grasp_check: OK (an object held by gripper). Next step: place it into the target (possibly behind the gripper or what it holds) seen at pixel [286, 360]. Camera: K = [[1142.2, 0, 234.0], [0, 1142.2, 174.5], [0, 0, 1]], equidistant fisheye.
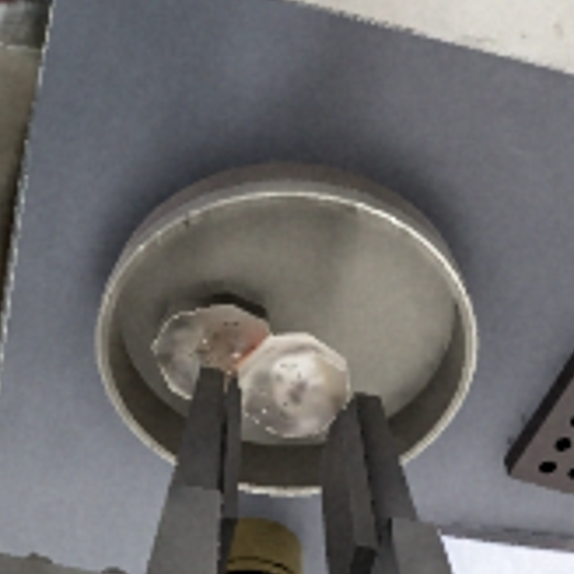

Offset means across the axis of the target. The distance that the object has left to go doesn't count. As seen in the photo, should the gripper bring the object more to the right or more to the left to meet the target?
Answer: It should bring it more to the left.
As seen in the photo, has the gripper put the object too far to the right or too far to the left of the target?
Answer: It has put it too far to the right.
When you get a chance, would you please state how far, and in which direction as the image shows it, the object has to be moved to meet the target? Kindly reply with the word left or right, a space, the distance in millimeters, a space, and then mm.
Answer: left 1.3 mm
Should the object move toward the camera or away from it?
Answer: away
